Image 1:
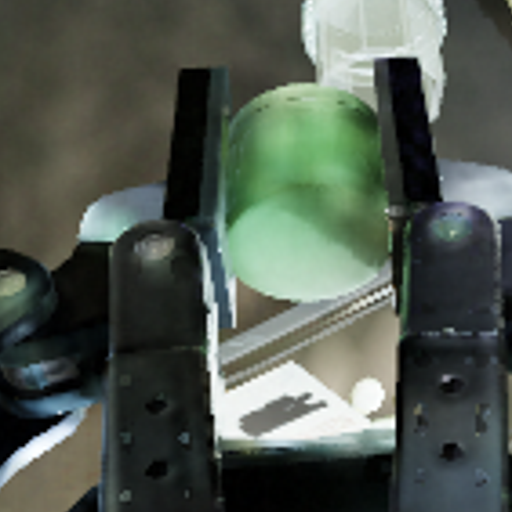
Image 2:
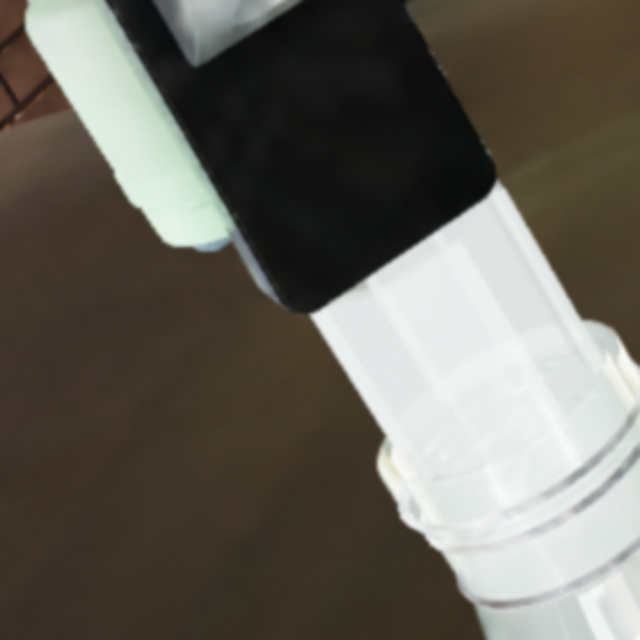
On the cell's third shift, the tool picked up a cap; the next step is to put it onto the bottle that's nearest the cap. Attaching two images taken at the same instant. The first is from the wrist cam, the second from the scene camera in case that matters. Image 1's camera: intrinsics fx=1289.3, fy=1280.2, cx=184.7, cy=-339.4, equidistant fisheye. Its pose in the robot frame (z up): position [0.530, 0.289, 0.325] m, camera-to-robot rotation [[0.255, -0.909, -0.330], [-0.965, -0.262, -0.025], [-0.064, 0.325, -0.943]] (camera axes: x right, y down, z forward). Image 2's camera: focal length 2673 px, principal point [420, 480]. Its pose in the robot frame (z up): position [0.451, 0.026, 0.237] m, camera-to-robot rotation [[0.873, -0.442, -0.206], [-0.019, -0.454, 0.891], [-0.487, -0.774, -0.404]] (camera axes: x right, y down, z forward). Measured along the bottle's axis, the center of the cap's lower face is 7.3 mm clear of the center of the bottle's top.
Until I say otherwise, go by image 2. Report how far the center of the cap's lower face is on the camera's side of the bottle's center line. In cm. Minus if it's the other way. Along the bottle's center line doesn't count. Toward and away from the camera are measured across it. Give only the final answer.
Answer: -1.15
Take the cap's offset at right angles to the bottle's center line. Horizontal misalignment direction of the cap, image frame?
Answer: left
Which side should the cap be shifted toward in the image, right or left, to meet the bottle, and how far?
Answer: Right, 5.0 mm
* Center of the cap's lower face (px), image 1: [305, 145]
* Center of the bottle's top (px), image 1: [380, 96]
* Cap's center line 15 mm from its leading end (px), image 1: [307, 210]
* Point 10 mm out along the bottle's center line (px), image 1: [384, 136]
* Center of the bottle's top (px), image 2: [396, 237]
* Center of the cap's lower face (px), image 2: [282, 163]
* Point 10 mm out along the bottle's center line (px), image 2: [337, 139]
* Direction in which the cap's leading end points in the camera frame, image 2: [0.49, 0.77, 0.41]
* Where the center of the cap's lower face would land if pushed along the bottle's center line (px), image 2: [324, 230]
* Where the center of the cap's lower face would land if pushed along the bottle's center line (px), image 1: [305, 116]
